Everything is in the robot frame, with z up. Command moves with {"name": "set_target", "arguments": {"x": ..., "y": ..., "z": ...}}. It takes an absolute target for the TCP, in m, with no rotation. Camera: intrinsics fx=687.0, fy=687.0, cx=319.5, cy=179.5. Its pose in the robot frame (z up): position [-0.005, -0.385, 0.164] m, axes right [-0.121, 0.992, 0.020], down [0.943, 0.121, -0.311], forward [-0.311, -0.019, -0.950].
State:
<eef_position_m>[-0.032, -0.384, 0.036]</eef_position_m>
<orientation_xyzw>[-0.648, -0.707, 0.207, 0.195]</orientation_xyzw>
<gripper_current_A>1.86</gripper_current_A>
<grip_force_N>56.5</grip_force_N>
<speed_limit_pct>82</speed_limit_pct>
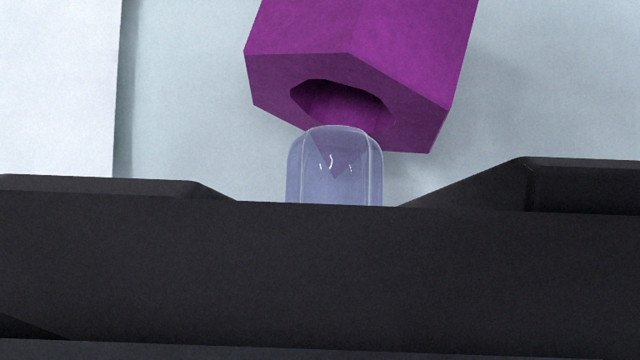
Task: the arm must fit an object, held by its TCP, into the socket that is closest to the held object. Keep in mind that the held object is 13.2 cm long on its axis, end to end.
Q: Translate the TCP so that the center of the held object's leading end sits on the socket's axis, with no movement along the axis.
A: {"name": "set_target", "arguments": {"x": -0.032, "y": -0.384, "z": 0.042}}

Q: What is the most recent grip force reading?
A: 56.5 N
